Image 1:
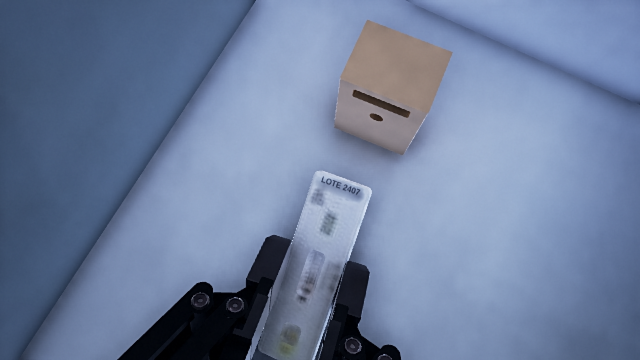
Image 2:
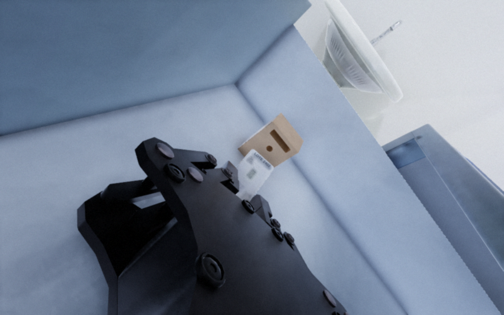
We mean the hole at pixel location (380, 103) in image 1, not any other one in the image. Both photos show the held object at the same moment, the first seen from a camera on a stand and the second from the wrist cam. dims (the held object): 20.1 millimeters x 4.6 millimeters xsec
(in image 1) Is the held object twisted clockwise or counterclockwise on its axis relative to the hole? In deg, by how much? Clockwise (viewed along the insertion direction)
Counterclockwise, 10 degrees
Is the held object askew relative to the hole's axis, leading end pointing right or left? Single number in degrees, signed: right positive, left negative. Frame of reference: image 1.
-5
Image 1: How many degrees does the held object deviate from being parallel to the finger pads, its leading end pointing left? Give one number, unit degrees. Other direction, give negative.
-1
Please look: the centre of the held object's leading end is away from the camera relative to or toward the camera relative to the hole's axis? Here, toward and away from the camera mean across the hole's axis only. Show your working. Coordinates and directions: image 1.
Image 1: leading end at (344, 178), hole at (380, 103)
Image 2: leading end at (262, 159), hole at (280, 141)
Let g be the gap along the axis, d the offset away from image 1's camera, and s the offset to the right in image 1
s ≈ -1.2 mm
In image 1 it looks 27.3 mm out along the axis: 0.89 g + 0.45 d = 27.3
In image 2 it looks 16.4 mm out along the axis: 0.45 g + 0.83 d + 0.33 s = 16.4
Solving: g = 28.2 mm, d = 5.0 mm
Final answer: Away
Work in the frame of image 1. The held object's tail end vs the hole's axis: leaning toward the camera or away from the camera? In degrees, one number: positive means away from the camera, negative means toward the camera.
22
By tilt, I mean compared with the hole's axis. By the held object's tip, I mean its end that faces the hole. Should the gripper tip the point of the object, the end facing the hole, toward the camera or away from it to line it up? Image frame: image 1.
Away from it
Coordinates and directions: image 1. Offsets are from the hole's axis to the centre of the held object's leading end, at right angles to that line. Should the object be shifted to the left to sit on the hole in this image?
No
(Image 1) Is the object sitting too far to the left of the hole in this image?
Yes
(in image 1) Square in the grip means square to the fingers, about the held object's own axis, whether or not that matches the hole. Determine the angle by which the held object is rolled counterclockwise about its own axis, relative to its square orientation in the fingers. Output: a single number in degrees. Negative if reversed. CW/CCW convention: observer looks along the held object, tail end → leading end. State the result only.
11
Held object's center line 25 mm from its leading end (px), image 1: (321, 248)
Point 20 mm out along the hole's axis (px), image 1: (358, 154)
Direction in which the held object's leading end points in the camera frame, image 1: [0.31, -0.94, -0.11]
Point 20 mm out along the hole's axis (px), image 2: (272, 152)
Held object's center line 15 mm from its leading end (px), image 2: (250, 173)
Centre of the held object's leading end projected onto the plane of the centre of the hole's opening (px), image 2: (274, 143)
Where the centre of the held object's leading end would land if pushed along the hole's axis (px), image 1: (375, 108)
